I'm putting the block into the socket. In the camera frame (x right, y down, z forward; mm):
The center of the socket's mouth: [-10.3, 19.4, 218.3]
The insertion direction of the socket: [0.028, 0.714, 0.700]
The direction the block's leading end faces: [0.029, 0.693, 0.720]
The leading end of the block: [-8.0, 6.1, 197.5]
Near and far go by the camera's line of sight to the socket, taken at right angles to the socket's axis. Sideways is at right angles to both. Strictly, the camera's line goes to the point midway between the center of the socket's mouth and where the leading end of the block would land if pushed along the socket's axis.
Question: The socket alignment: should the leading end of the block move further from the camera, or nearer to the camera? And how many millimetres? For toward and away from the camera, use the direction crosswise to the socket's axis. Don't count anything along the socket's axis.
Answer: 5.8 mm further
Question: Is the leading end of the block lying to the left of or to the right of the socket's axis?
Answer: right
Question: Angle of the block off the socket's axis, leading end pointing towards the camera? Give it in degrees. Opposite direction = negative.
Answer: -2
